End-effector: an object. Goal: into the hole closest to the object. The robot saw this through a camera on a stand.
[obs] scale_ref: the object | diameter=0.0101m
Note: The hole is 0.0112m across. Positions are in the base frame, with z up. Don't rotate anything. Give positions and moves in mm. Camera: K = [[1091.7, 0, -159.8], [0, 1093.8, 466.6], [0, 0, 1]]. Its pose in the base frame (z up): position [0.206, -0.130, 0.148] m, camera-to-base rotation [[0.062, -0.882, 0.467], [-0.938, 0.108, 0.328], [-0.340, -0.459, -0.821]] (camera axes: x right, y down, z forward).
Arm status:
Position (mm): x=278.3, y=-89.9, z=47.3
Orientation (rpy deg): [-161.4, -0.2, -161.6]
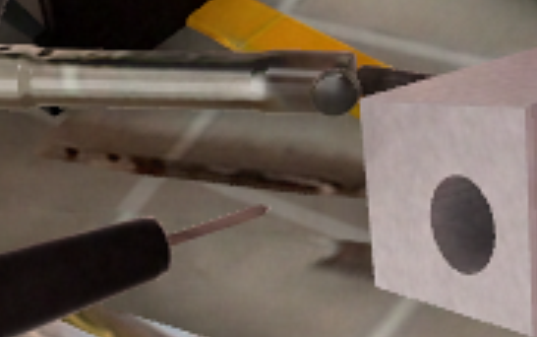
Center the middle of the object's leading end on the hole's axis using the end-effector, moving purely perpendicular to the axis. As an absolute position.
x=269.7, y=-92.5, z=45.9
